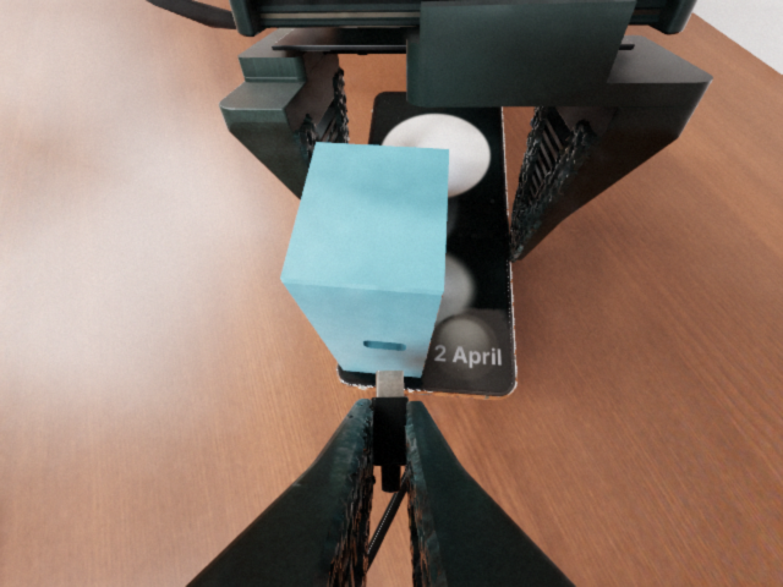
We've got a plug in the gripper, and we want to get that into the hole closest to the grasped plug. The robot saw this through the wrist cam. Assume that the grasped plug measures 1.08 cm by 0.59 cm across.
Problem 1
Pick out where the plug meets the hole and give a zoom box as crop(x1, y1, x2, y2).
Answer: crop(280, 270, 550, 540)
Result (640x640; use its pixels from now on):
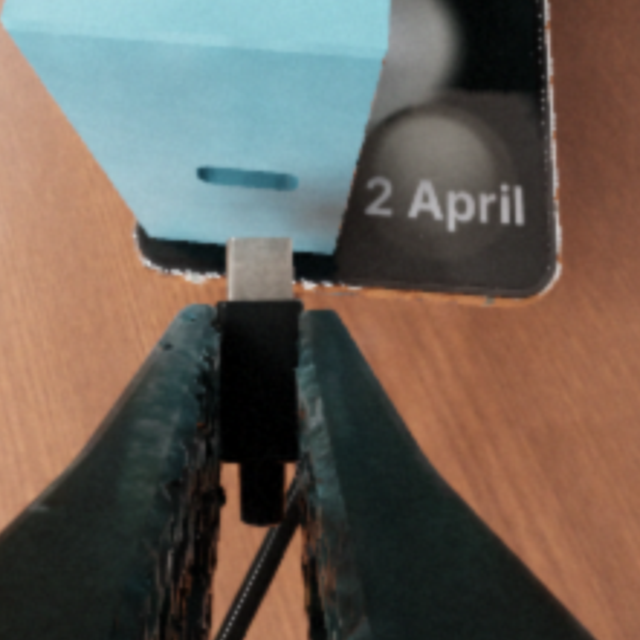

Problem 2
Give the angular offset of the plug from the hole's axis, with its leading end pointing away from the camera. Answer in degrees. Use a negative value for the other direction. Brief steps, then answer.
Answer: If it were straight, the plug would be seen about 78° from end-on
It's seen about 85° from end-on
Its rear end leans 85 - 78 = 7° further from the camera, so its leading end points nearer to the camera
So: -7

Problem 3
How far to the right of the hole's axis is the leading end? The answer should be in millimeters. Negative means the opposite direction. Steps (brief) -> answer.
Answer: Leading end at (259, 238), hole at (247, 178)
Gap along the axis ≈ 5.9 mm
Pushed straight in, it lands at (263, 191)
Its miss has a component of 17.6 px to the right
Scale that way ≈ 7.99 px/mm
Offset = 17.6 / 7.99 = 2.2 mm
So: 2.2

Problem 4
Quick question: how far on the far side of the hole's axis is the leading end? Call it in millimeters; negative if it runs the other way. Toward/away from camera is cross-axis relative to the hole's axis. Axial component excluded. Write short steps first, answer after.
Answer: Leading end at (259, 238), hole at (247, 178)
Gap along the axis ≈ 5.9 mm
Pushed straight in, it lands at (263, 191)
Its miss has a component of 11.4 px further from the camera
Scale that way ≈ 2.17 px/mm
Offset = 11.4 / 2.17 = 5.3 mm
So: 5.3

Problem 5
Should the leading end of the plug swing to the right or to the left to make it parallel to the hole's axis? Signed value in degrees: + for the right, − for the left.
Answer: 7

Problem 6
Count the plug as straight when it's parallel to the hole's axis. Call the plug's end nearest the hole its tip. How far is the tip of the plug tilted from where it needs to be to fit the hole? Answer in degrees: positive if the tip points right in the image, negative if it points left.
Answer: -7°

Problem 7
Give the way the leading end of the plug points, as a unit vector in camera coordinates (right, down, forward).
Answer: [-0.01, -0.95, 0.31]

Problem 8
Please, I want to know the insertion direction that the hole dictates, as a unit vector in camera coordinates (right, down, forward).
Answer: [0.10, -0.90, 0.42]

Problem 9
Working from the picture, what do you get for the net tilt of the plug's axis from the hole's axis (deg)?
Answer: 9 degrees
